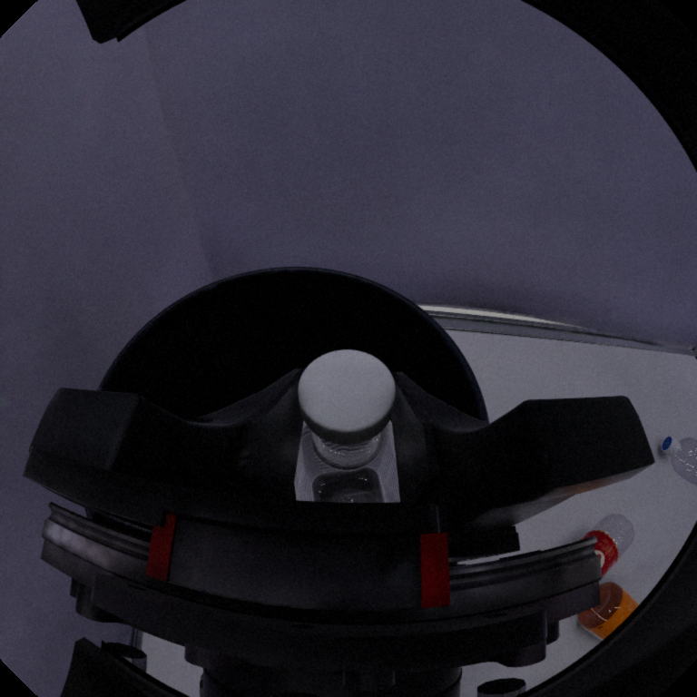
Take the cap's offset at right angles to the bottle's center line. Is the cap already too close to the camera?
Yes
